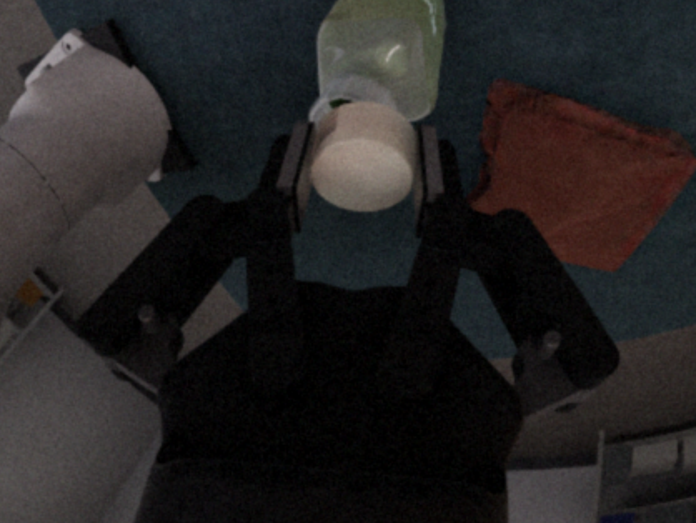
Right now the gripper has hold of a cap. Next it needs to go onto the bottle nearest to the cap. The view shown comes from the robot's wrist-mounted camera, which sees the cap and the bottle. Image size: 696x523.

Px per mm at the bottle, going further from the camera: 2.0
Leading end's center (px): (365, 141)
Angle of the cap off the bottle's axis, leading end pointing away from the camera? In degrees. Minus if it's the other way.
0
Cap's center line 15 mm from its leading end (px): (362, 169)
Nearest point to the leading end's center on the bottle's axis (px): (345, 137)
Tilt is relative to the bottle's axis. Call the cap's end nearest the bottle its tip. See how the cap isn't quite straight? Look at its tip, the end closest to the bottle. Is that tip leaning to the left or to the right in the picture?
Left
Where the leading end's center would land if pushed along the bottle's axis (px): (368, 135)
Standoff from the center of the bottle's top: 3.9 mm
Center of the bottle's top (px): (348, 131)
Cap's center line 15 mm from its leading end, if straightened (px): (354, 166)
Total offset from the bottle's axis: 8.1 mm
